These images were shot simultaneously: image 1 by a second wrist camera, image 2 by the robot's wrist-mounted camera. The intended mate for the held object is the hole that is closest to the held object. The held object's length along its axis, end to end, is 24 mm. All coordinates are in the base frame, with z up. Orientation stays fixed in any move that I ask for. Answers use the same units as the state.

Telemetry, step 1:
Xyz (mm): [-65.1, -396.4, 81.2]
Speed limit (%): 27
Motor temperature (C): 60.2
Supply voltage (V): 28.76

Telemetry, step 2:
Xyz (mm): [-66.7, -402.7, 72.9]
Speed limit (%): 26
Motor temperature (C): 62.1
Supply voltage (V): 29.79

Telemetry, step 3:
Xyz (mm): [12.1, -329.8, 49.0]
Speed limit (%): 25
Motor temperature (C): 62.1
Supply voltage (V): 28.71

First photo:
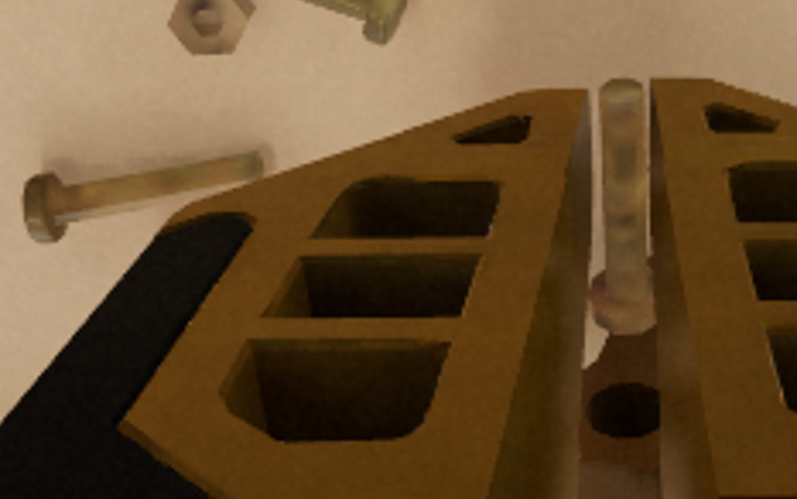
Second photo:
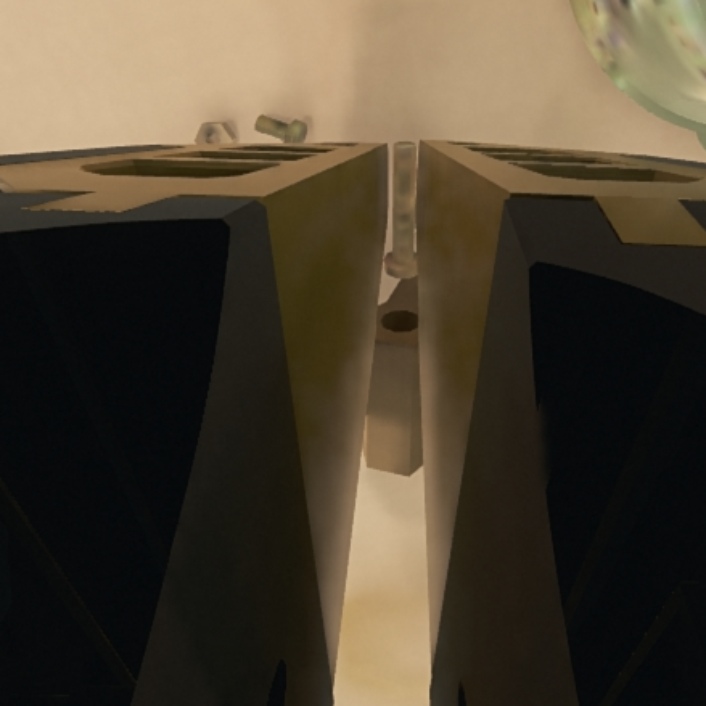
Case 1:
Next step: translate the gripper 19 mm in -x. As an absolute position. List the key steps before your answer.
Now at [12.1, -329.8, 49.0]
Move by [-19.0, 0.0, 0.0]
x: 12.1 - 19.0 = -6.9
y: -329.8 + 0.0 = -329.8
z: 49.0 + 0.0 = 49.0
Answer: [-6.9, -329.8, 49.0]
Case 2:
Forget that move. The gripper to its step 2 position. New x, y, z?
[-66.7, -402.7, 72.9]
